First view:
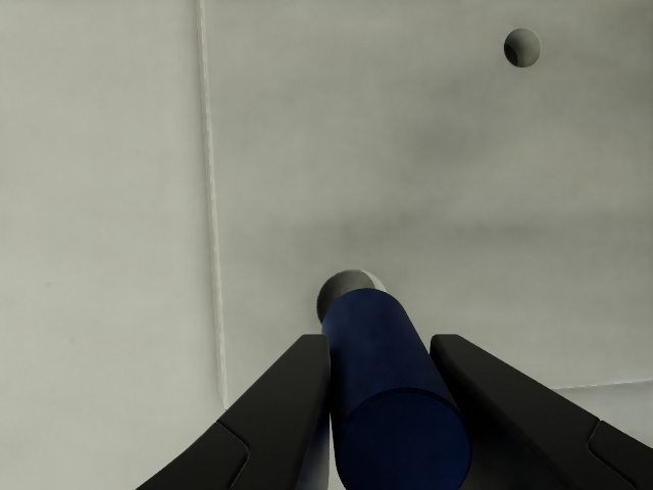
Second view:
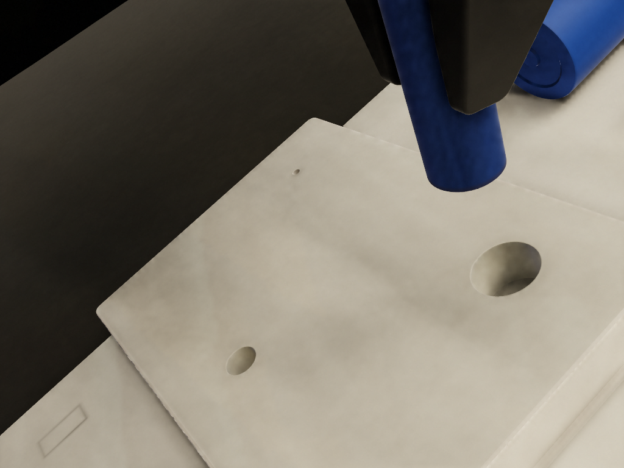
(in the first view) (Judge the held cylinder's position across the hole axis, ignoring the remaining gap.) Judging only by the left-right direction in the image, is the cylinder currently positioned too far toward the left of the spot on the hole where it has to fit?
Yes

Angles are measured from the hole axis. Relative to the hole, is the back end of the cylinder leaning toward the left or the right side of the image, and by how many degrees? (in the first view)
Toward the left side, 4.9 degrees

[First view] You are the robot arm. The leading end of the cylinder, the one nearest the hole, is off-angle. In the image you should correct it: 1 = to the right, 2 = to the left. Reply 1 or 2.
2

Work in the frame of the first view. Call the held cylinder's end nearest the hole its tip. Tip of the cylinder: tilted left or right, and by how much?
Right by 4.9°

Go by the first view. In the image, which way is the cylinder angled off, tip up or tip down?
Tip up

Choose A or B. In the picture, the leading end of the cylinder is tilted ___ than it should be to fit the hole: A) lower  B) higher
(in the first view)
B
